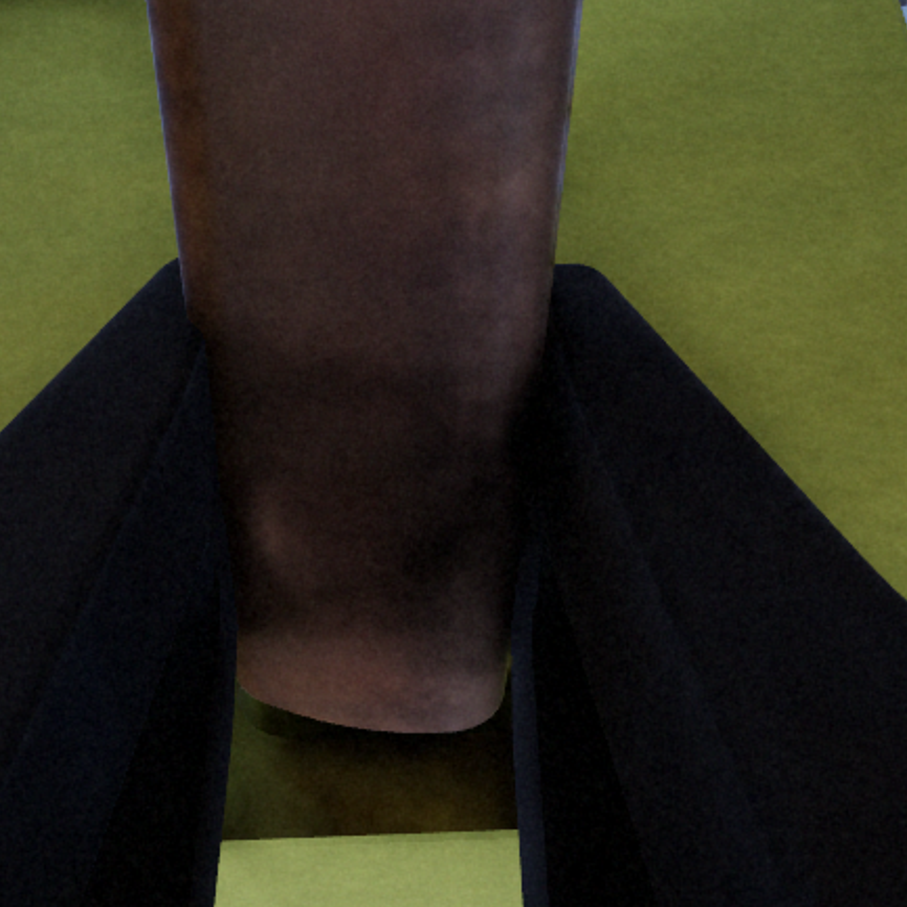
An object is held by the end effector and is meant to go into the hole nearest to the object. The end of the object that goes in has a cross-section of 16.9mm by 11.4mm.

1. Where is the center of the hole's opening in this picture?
[406, 622]
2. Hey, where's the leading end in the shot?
[370, 668]
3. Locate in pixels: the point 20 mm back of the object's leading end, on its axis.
[369, 449]
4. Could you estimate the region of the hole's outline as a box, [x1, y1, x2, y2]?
[233, 508, 590, 744]
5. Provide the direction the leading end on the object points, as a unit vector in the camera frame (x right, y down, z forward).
[0.02, 0.59, 0.81]
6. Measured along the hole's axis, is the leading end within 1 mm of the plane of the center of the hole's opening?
yes
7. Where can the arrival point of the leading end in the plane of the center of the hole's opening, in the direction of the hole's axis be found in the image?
[371, 674]
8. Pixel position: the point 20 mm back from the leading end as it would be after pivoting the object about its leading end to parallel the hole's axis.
[338, 479]
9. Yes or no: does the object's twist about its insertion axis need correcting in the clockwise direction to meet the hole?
No
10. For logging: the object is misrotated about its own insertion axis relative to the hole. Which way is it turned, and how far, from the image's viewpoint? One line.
clockwise 11 degrees
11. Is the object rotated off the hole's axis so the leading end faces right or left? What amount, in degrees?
5° left
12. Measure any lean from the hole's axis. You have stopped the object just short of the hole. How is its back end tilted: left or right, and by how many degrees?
Right, 5°
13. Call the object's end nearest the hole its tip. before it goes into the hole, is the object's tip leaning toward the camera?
yes
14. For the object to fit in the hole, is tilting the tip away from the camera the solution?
Yes
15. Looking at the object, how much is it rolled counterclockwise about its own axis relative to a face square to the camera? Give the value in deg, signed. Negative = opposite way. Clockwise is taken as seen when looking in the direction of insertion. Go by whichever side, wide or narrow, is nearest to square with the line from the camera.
-11
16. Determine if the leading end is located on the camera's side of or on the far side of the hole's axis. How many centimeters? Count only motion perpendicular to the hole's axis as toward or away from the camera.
0.36 cm to the camera's side
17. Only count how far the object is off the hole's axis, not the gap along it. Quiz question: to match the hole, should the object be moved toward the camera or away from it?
Away from it
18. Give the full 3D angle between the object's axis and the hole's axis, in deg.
7
